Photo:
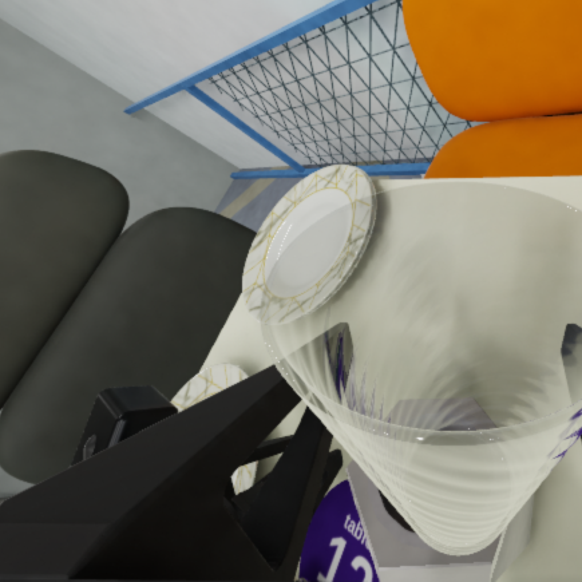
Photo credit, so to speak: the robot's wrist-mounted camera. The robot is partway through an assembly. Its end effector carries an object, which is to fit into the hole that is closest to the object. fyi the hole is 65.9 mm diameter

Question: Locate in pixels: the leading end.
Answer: (458, 482)

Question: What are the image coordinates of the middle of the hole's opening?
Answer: (436, 464)

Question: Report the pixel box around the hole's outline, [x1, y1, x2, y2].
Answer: [377, 412, 493, 535]

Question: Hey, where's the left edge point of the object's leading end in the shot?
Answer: (403, 483)

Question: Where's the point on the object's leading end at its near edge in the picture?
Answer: (460, 556)

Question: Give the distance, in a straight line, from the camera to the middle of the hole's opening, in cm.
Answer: 21.5 cm

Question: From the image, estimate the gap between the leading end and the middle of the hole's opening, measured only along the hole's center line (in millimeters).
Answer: 7.3 mm

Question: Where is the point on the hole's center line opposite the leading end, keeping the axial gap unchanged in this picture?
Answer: (436, 457)

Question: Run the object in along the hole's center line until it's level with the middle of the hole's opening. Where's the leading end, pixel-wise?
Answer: (458, 489)

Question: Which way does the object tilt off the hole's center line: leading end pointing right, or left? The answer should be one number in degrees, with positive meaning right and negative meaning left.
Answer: 1.5

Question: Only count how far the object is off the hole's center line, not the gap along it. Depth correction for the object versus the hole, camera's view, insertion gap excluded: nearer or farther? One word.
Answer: farther

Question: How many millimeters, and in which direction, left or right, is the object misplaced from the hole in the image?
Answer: 12.1 mm, right

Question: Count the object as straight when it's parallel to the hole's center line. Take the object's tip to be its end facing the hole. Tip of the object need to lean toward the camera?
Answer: Yes
